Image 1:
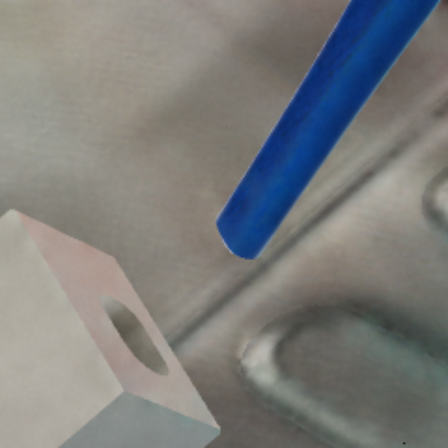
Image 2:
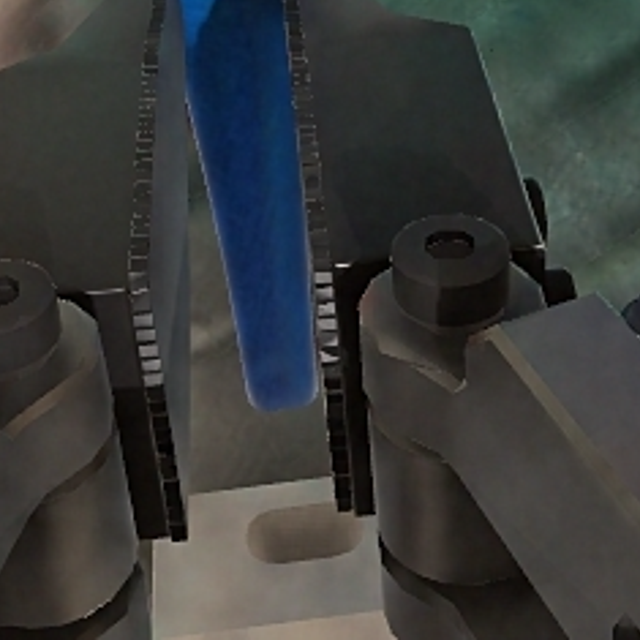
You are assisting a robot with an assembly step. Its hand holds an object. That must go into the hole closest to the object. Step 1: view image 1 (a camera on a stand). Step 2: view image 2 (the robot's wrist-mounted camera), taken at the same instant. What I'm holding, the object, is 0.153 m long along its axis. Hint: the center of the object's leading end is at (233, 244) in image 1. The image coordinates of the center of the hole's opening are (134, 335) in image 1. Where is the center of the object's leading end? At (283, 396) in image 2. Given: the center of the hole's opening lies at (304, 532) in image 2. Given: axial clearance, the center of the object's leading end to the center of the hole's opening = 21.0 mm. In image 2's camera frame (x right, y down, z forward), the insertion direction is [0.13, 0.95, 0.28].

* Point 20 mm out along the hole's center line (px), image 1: (232, 250)

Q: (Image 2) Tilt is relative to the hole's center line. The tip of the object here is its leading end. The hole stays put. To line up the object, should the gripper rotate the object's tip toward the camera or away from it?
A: Rotate the tip 27° toward the camera.
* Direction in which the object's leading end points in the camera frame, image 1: [-0.46, 0.67, 0.58]
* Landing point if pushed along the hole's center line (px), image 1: (131, 332)
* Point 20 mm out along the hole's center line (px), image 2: (286, 399)
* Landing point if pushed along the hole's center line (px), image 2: (302, 535)
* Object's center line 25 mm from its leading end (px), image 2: (268, 282)
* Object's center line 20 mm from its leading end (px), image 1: (293, 151)
